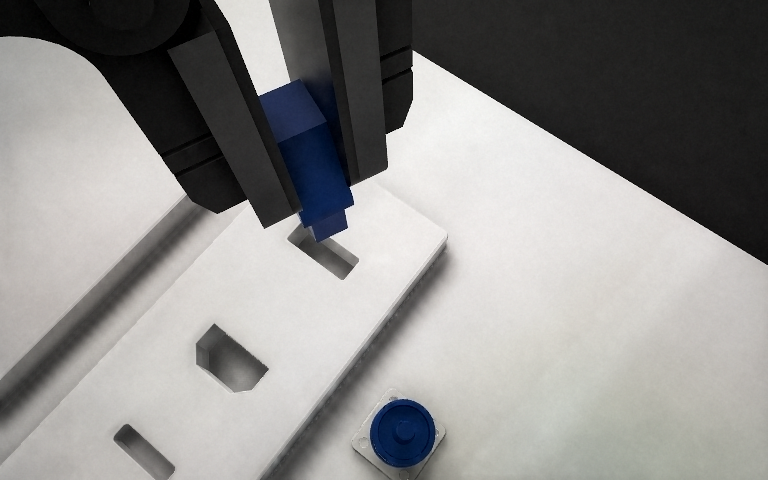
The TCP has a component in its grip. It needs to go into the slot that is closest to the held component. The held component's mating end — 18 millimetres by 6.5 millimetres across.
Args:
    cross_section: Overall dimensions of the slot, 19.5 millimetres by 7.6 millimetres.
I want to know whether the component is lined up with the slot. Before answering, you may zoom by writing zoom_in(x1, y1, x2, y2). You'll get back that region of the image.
zoom_in(180, 90, 500, 410)
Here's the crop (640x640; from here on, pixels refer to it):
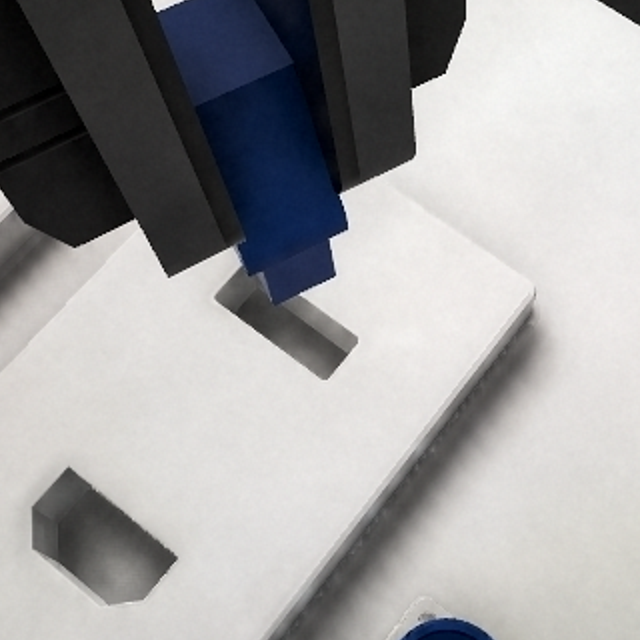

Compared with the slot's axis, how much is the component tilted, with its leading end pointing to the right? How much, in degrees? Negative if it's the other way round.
+2

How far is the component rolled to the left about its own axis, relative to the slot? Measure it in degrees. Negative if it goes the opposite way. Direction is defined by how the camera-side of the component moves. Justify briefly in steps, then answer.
Across its leading end, its midline runs from (234, 231) to (295, 203)
Matched to the slot, that would run from (242, 241) to (286, 194)
So it's rolled about 25° to the left
=> +25

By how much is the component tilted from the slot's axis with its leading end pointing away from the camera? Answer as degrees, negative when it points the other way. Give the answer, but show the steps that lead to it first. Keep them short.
If it were straight, the component would be seen about 27° from end-on
It's seen about 31° from end-on
Its tail end leans 31 - 27 = 4° further from the camera, so its leading end points nearer to the camera
=> -4

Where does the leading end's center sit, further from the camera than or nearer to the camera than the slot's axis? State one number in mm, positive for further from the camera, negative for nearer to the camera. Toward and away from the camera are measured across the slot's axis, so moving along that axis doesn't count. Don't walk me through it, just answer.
-6.0

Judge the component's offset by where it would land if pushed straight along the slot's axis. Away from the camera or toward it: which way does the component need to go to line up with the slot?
away

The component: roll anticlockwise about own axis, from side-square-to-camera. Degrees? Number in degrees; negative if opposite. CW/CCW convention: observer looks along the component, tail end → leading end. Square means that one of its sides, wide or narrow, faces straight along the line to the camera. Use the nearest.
+11
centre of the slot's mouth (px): (286, 318)
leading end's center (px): (265, 217)
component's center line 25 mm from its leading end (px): (215, 50)
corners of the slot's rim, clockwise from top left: (248, 257), (361, 339), (325, 382), (212, 298)
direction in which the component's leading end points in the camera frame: [0.03, 0.43, 0.90]
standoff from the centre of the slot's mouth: 42.2 mm
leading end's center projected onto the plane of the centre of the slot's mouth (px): (299, 359)
